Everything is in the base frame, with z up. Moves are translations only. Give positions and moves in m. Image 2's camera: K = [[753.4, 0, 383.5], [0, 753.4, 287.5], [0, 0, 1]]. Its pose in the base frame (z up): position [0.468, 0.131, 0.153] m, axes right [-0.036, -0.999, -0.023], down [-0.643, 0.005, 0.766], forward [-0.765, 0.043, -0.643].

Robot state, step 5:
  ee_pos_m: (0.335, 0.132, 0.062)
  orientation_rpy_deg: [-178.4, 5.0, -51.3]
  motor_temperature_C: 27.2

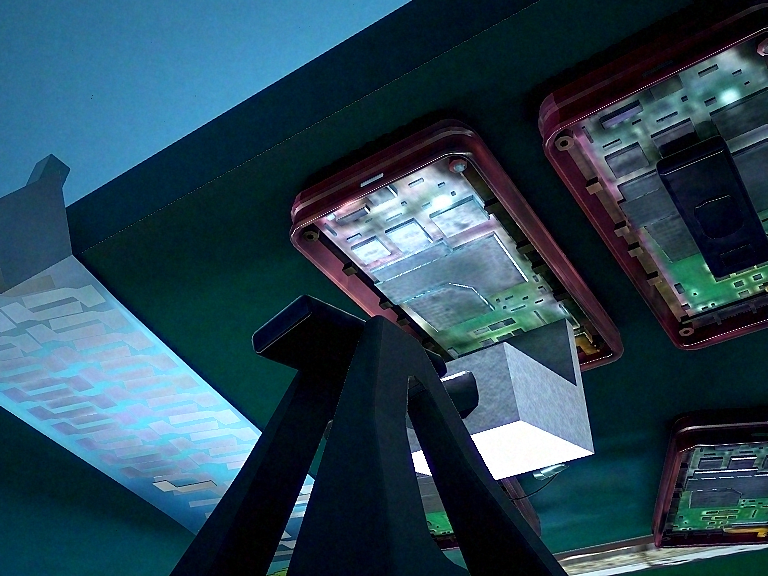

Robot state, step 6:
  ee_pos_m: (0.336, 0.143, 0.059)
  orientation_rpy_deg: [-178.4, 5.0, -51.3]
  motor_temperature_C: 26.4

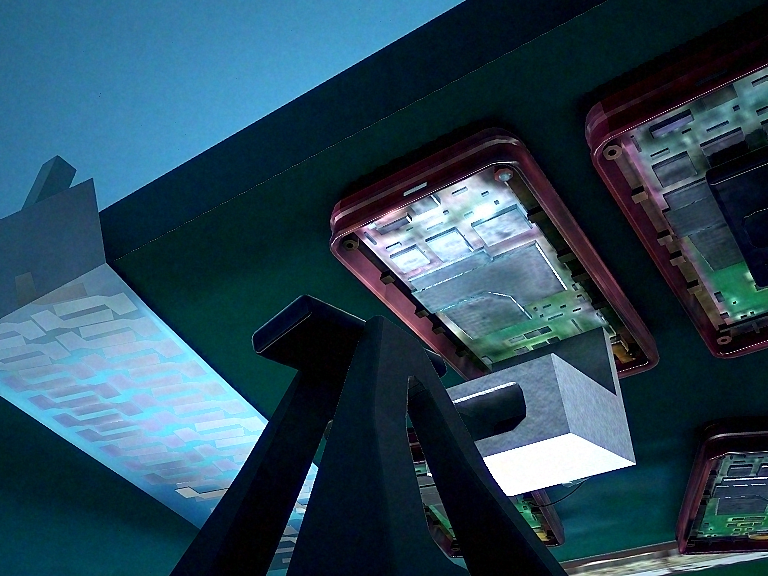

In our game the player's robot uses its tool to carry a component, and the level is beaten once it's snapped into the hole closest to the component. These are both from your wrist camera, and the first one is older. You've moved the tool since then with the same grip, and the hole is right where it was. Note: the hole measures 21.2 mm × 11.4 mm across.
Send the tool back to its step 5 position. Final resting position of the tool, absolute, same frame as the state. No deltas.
(0.335, 0.132, 0.062)
